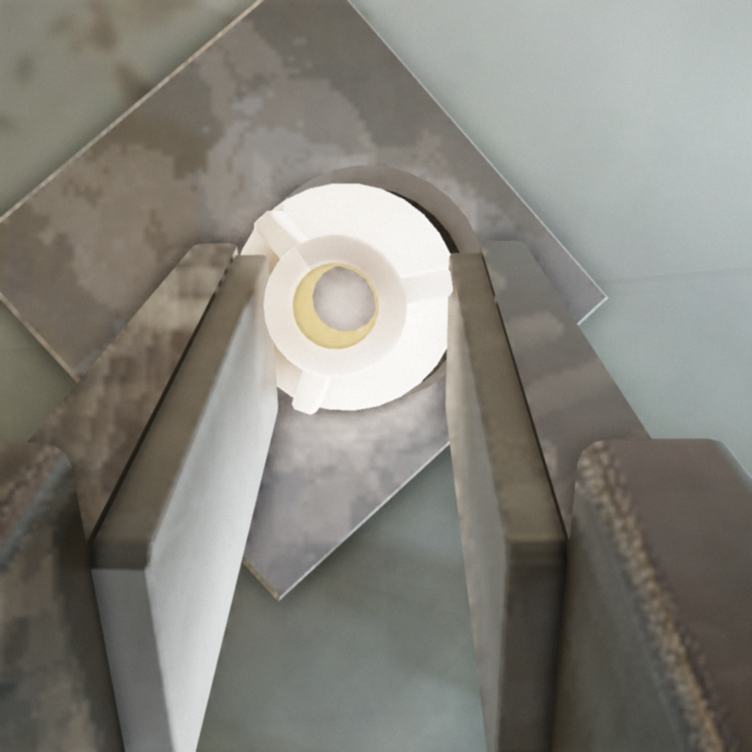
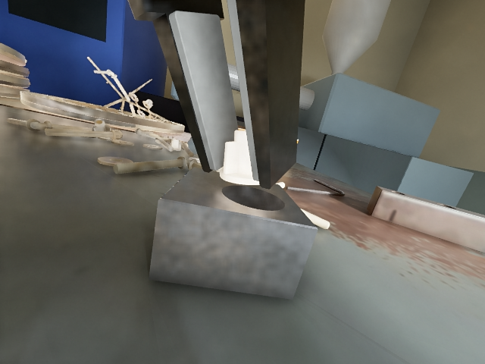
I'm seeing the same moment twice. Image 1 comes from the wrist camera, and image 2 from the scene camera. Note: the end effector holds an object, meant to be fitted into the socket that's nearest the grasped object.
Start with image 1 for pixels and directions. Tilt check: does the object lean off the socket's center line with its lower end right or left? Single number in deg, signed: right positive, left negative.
7
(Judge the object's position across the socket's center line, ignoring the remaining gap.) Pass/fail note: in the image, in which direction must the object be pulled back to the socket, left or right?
Right
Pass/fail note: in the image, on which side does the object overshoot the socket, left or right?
Left
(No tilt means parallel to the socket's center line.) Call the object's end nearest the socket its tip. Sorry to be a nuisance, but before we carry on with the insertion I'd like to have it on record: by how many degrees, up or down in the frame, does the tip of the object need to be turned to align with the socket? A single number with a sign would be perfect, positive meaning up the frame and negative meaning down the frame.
-8°
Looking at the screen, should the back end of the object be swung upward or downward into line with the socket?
upward
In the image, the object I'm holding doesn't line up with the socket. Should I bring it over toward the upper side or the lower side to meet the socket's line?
upper
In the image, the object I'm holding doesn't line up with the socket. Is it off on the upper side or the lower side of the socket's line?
lower
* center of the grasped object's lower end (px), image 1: [346, 297]
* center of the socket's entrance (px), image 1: [370, 283]
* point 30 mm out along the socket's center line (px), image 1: [402, 241]
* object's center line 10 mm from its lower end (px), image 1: [340, 302]
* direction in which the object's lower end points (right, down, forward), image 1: [0.02, -0.13, 0.99]
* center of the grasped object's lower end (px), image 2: [248, 176]
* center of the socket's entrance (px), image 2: [253, 196]
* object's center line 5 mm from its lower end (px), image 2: [248, 164]
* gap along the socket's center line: 8.0 mm
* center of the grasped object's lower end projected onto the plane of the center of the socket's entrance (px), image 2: [243, 194]
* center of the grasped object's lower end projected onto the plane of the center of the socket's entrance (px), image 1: [342, 304]
